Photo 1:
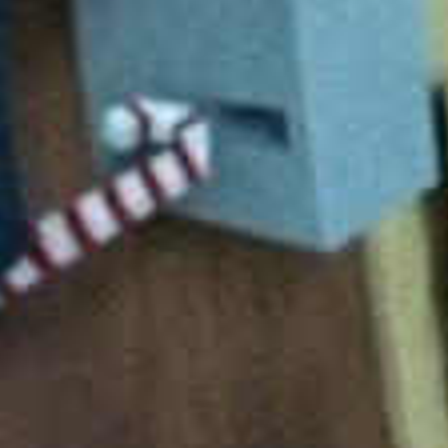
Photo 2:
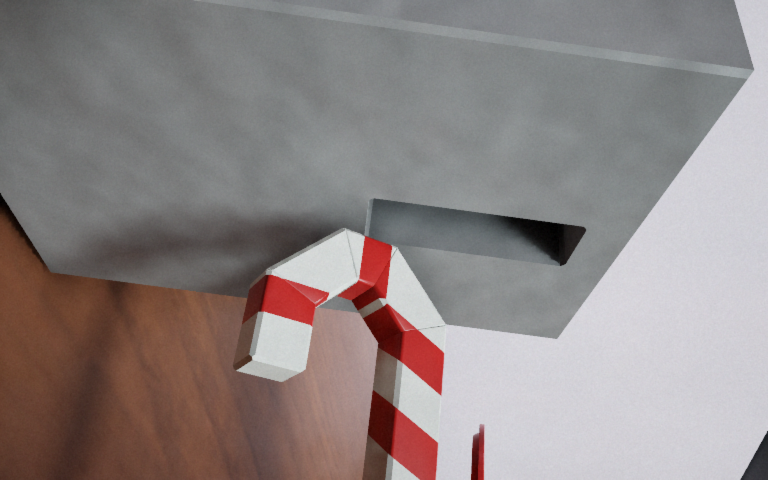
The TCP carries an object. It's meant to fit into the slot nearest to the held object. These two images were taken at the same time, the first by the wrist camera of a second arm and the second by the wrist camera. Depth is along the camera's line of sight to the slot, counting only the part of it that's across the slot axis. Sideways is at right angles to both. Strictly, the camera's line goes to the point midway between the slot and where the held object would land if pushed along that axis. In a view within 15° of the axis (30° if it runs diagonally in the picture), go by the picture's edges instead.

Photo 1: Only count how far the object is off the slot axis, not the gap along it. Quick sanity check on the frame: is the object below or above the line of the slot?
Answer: Above
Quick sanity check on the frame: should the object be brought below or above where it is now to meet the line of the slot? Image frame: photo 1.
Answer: Below
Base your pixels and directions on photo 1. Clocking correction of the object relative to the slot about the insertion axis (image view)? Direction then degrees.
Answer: CCW 25 deg
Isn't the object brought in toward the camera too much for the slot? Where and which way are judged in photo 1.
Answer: No
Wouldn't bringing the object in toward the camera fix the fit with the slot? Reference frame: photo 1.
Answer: Yes
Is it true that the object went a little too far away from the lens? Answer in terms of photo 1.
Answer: Yes
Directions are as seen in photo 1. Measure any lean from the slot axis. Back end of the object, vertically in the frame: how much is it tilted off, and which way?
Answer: 5°, down
